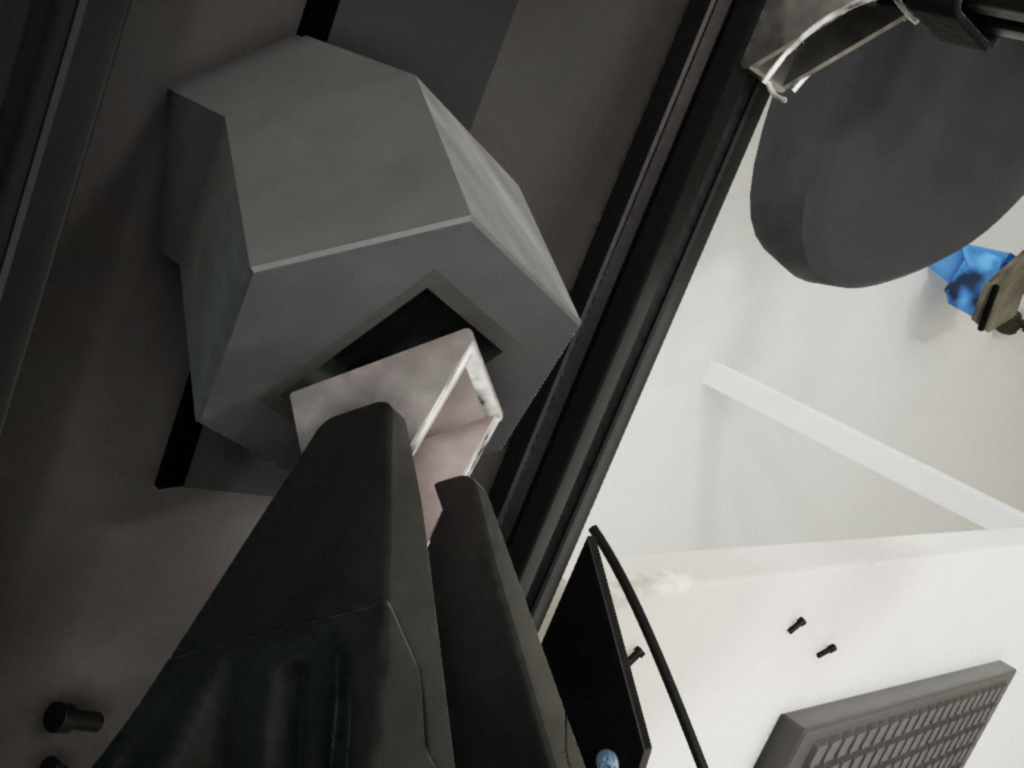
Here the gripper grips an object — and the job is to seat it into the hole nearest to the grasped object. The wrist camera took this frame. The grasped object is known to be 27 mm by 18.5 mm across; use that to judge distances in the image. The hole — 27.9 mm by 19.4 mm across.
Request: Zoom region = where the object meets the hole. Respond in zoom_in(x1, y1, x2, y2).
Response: zoom_in(220, 170, 680, 630)
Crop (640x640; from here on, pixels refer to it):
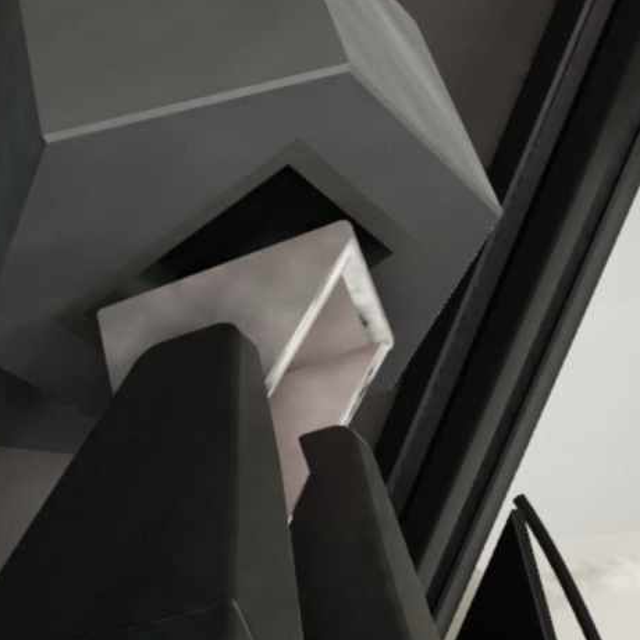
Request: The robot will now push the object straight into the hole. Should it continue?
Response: Not yet. Turn the object 22 degrees counterclockwise, as seen from its tail end. Then slide it straight in.
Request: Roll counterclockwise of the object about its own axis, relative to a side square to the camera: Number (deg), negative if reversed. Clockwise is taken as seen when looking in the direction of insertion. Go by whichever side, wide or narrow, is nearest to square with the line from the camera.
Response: 7
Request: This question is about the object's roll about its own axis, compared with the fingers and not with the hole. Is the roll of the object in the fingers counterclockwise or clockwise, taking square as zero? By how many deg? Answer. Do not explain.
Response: Clockwise, 15 degrees
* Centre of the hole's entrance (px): (241, 282)
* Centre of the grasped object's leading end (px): (249, 318)
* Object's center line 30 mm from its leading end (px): (317, 553)
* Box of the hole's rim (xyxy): [83, 163, 393, 386]
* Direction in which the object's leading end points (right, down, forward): [-0.28, -0.72, 0.64]
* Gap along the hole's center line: 5.2 mm
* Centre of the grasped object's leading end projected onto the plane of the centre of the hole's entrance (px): (240, 283)
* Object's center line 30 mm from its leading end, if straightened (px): (314, 553)
